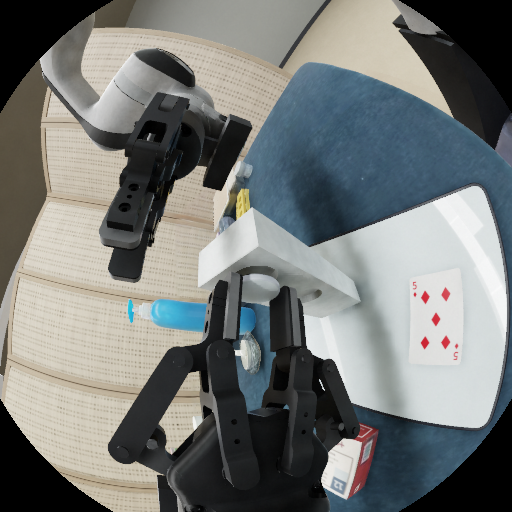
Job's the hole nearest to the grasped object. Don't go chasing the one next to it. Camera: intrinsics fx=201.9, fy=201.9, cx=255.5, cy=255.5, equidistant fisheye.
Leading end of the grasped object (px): [255, 281]
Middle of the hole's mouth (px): [254, 278]
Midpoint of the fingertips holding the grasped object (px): [257, 296]
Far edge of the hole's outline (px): [255, 288]
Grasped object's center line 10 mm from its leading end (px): [255, 295]
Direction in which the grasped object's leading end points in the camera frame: [-0.03, -0.77, 0.64]
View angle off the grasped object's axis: 58°
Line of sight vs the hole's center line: 62°
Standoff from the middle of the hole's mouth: 3 mm
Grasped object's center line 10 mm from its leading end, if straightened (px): [257, 296]
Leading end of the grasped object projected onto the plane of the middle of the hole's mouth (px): [254, 277]
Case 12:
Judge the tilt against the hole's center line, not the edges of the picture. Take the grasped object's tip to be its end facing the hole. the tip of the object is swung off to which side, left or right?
right
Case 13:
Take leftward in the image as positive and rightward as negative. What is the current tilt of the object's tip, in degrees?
-5°
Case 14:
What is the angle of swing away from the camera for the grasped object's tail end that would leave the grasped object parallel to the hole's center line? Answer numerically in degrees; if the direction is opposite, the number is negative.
5
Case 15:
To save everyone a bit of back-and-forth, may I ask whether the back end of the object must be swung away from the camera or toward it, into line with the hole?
Away
